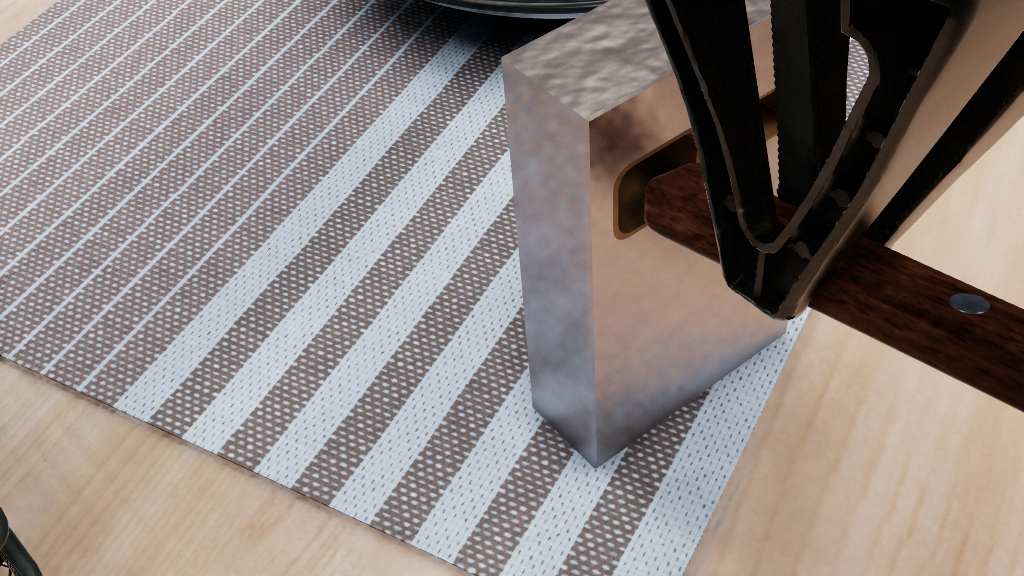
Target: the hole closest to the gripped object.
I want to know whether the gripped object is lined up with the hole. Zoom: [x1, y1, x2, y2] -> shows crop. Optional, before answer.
[480, 0, 910, 430]
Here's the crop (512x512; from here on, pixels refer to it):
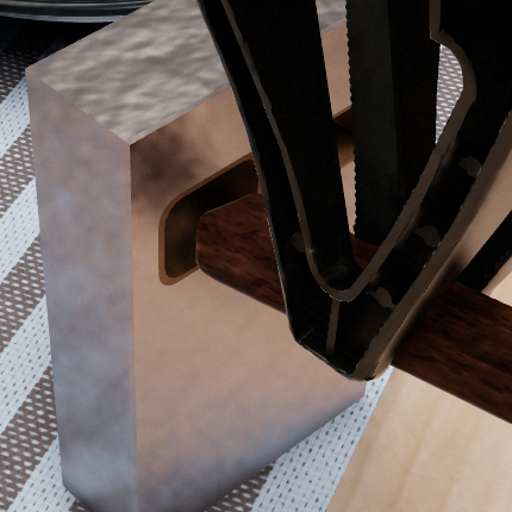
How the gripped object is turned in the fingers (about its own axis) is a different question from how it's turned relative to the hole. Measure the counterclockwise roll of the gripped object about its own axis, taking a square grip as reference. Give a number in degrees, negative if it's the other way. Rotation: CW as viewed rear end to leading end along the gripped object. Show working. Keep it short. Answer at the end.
Across its leading end, its midline runs from (222, 258) to (225, 199)
Square in the fingers, that would run from (222, 258) to (225, 199)
So it's rolled about 0°
So: 0
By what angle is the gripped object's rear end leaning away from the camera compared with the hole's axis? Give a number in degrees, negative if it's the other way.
-8
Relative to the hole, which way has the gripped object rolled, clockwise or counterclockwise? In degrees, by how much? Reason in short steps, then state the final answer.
Across its leading end, its midline runs from (222, 258) to (225, 199)
Matched to the hole, that would run from (227, 255) to (220, 202)
So it's rolled about 12° clockwise
So: Clockwise, 12°
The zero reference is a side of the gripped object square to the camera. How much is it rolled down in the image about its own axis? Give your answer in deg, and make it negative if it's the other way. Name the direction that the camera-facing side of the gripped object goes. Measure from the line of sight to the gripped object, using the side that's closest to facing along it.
35
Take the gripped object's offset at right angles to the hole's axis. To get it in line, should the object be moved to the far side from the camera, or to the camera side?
To the far side from the camera, 3.2 mm.
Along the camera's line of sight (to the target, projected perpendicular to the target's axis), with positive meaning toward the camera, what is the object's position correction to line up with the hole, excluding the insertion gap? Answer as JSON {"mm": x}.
{"mm": -3.2}
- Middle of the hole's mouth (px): (211, 219)
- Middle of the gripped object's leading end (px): (224, 229)
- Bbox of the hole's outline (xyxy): [164, 151, 260, 285]
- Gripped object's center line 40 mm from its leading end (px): (430, 325)
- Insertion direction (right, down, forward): [-0.61, -0.55, 0.56]
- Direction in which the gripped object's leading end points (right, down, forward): [-0.62, -0.39, 0.68]
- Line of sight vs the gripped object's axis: 51°
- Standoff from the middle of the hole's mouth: 4.9 mm
